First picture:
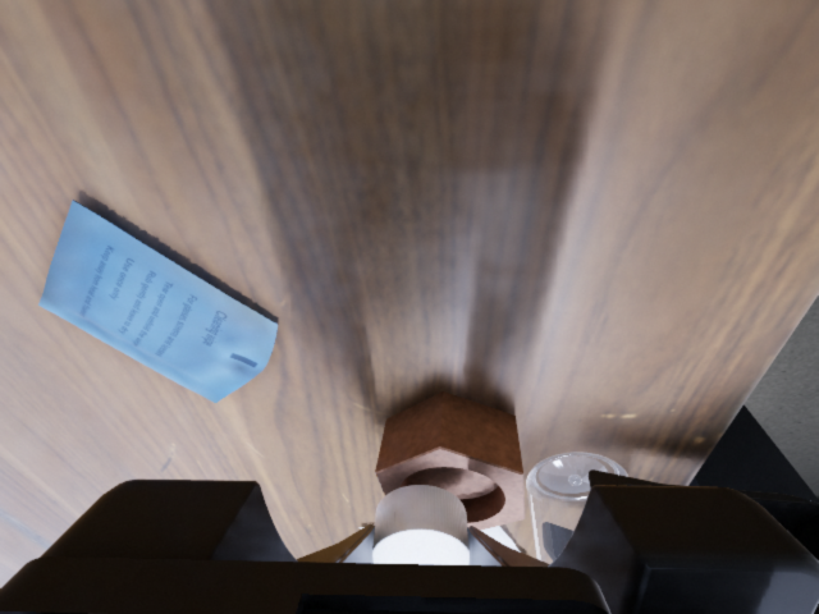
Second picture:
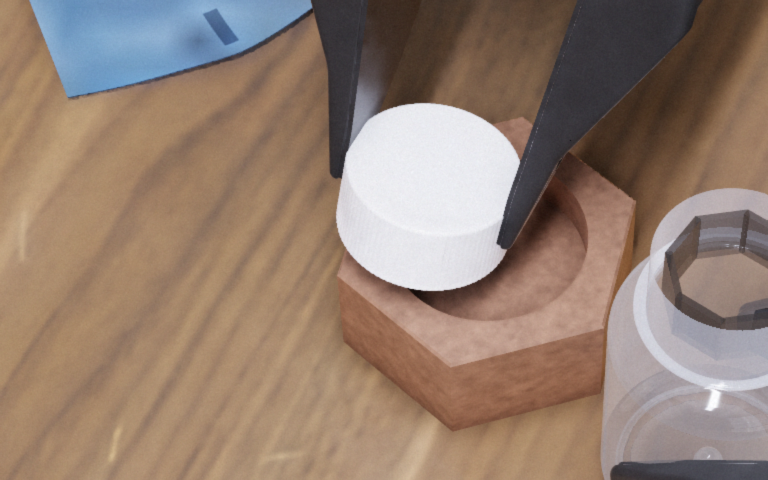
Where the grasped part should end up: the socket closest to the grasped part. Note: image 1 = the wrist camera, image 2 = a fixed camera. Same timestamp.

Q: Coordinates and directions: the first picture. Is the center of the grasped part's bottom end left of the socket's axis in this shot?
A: yes

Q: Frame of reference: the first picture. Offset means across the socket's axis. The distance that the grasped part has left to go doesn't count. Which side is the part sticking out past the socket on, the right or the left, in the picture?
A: left

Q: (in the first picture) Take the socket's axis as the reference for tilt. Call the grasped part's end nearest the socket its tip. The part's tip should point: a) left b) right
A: b

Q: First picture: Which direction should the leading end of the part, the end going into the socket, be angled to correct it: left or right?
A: right

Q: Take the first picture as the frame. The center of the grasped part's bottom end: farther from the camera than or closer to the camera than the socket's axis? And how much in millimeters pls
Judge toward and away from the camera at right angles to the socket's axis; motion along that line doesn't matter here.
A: farther, 6.1 mm

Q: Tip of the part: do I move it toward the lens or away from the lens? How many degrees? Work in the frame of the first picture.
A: Toward the lens, 10°

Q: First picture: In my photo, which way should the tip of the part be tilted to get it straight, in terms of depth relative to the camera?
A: Toward the camera
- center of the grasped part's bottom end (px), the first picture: (420, 516)
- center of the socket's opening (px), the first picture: (451, 497)
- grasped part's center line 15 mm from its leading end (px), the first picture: (421, 553)
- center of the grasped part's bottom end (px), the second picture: (423, 223)
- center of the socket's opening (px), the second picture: (487, 236)
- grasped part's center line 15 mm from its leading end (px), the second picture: (432, 176)
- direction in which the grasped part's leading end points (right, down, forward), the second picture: [-0.12, 0.65, 0.75]
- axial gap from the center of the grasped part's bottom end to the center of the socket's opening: 5.9 mm
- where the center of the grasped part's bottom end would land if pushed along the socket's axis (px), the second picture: (424, 239)
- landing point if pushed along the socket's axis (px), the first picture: (422, 501)
